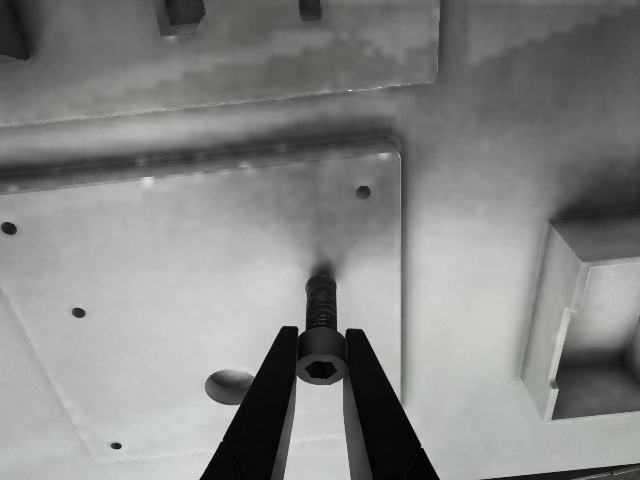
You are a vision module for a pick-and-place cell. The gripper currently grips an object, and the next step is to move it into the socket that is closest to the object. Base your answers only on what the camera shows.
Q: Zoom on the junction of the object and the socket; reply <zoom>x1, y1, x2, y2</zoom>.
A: <zoom>250, 250, 390, 390</zoom>
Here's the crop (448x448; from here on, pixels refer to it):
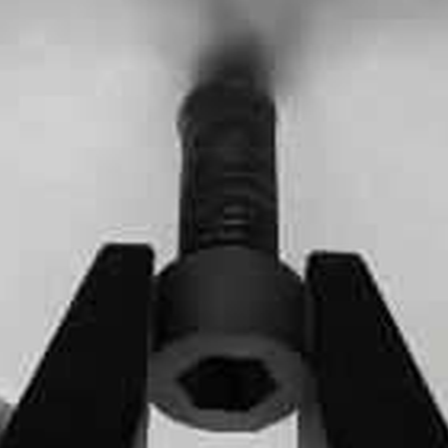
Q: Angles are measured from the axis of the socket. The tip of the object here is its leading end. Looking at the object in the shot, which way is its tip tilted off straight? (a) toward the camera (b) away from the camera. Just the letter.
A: a
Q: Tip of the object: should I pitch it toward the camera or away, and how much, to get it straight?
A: Away, 6°
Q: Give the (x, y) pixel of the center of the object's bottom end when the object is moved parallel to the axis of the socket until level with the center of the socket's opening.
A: (228, 102)
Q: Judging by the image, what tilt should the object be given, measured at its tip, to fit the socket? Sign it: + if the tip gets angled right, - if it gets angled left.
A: -4°
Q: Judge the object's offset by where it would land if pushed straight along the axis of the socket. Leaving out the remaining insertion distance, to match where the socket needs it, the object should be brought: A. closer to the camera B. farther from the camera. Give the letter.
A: B
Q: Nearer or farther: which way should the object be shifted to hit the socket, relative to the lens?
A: Farther
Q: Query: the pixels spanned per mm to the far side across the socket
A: 8.8
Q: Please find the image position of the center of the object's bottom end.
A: (229, 115)
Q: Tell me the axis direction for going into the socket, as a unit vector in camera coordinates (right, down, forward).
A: [-0.06, -0.55, 0.83]
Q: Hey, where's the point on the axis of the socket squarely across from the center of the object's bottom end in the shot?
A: (228, 132)
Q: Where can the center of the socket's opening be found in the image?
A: (227, 120)
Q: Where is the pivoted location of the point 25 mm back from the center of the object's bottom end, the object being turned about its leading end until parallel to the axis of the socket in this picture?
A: (249, 322)
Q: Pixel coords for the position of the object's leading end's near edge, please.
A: (225, 80)
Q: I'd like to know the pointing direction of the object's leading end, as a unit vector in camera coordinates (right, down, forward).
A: [0.01, -0.64, 0.77]
